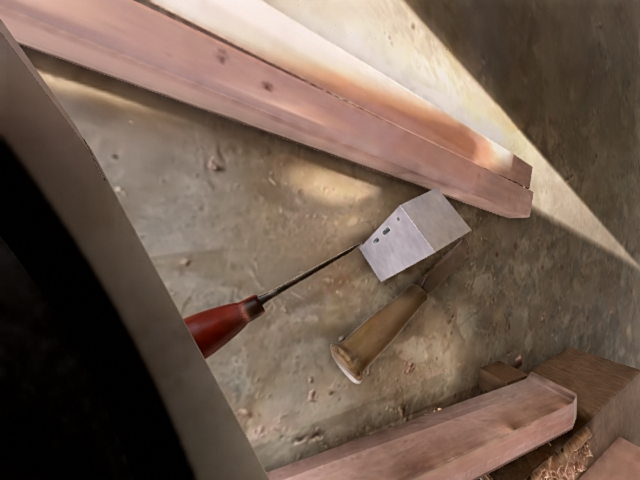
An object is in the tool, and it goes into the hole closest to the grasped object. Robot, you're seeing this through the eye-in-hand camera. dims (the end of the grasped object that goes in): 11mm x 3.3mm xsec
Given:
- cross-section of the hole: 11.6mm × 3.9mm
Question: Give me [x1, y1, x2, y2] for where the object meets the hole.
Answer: [300, 190, 410, 300]
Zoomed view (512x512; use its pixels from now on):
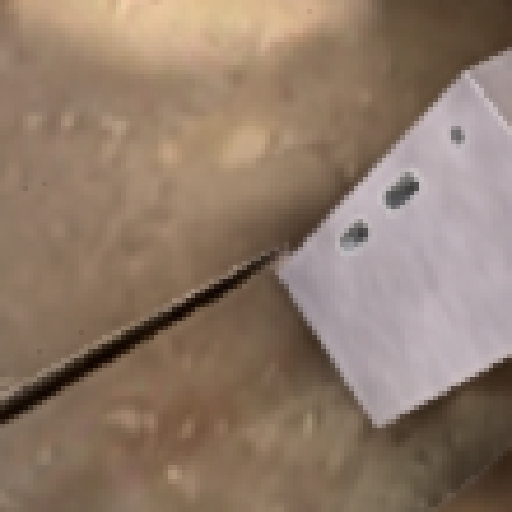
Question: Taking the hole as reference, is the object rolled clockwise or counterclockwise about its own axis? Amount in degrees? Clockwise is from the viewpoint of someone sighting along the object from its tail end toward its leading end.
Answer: Can't tell exactly from this view: somewhere between 25° clockwise and 5° counterclockwise. A closer look or another angle would help.
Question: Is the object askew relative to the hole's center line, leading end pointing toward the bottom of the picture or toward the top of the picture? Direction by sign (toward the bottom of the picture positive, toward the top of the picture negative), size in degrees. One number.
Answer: -1
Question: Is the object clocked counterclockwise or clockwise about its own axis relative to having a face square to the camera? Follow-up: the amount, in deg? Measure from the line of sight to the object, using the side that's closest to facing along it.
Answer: Can't tell exactly from this view: probably between 14° clockwise and 16° counterclockwise. I'd look again from closer, or from another side.
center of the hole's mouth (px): [400, 191]
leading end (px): [288, 249]
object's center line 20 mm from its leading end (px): [193, 300]
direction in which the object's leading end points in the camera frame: [0.84, -0.42, 0.34]
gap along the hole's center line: 25.8 mm
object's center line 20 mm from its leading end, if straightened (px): [192, 298]
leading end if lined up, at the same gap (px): [287, 249]
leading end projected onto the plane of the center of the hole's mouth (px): [401, 191]
